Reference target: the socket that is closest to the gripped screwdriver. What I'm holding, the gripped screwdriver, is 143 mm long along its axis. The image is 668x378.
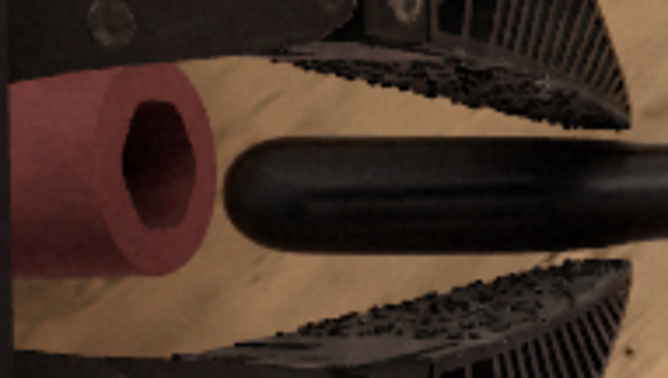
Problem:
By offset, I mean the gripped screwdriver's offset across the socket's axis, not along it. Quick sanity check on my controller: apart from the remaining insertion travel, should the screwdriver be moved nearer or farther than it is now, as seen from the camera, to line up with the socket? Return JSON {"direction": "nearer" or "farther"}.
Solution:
{"direction": "farther"}

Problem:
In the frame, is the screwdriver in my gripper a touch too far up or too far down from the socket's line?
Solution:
down

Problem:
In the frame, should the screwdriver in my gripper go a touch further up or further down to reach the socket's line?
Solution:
up

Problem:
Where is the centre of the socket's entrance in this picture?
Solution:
(160, 165)

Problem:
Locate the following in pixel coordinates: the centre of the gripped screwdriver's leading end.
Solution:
(228, 193)

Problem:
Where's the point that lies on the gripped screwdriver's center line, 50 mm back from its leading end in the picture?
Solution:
(565, 192)

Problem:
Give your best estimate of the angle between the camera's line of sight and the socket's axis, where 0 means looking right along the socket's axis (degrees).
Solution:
63.6°

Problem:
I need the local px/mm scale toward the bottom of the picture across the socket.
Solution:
6.2

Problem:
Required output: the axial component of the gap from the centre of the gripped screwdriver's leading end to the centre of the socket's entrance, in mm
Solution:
13.5 mm

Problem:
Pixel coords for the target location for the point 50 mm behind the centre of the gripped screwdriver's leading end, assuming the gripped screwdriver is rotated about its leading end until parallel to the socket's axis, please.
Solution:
(564, 188)

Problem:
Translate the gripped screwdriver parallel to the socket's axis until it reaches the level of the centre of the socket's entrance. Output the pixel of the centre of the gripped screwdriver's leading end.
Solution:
(132, 195)
